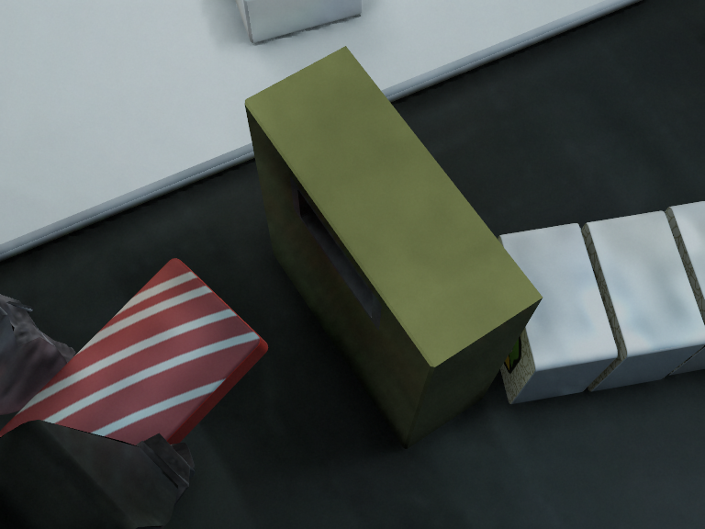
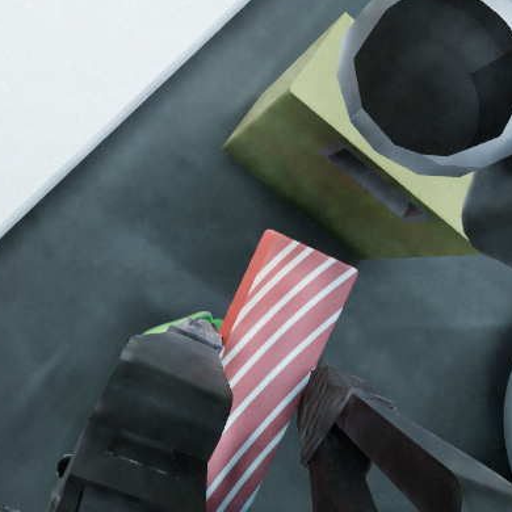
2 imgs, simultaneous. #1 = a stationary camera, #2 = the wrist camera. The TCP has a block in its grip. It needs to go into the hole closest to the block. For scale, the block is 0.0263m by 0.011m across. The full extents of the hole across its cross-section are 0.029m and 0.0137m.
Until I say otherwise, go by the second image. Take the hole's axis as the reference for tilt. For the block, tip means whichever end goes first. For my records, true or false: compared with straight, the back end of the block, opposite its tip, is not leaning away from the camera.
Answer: False
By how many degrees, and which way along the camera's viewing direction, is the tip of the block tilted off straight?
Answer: 13.0° toward the camera
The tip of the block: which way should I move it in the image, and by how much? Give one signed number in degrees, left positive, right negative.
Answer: -9.3°
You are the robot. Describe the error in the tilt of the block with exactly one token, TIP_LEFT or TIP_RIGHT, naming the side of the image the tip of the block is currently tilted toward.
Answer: TIP_LEFT
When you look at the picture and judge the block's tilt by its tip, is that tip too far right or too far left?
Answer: The tip is too far left.
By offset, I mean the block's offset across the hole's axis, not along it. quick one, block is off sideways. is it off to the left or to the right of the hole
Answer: to the left
